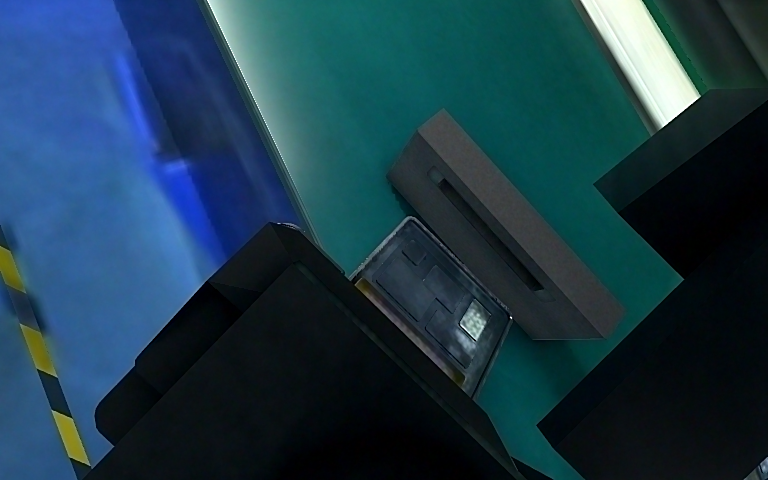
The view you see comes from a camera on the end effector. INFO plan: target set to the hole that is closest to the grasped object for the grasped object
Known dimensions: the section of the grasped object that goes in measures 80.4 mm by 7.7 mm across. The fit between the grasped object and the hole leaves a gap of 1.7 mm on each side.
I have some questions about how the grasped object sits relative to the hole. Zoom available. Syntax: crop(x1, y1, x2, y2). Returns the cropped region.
crop(310, 110, 590, 390)
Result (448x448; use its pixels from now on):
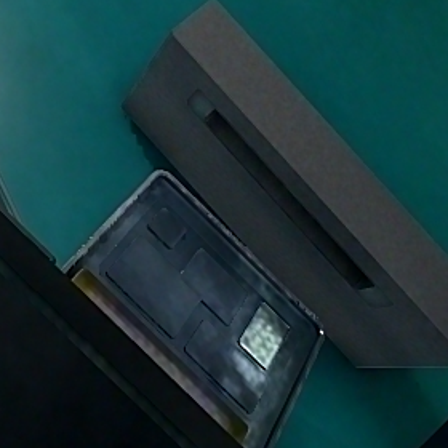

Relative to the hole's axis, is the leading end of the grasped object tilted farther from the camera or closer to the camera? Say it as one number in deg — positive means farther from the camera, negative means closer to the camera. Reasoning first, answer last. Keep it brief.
If it were straight, the grasped object would be seen about 65° from end-on
It's seen about 46° from end-on
Its rear end leans 65 - 46 = 19° closer to the camera, so its leading end points farther from the camera
Answer: 19

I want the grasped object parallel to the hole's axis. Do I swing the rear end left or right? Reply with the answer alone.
Left
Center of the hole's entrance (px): [287, 201]
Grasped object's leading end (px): [240, 251]
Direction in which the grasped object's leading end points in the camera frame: [0.53, -0.55, 0.64]
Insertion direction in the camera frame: [0.70, -0.63, 0.35]
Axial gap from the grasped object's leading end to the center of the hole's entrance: 26.8 mm
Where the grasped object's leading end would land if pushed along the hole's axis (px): [287, 202]
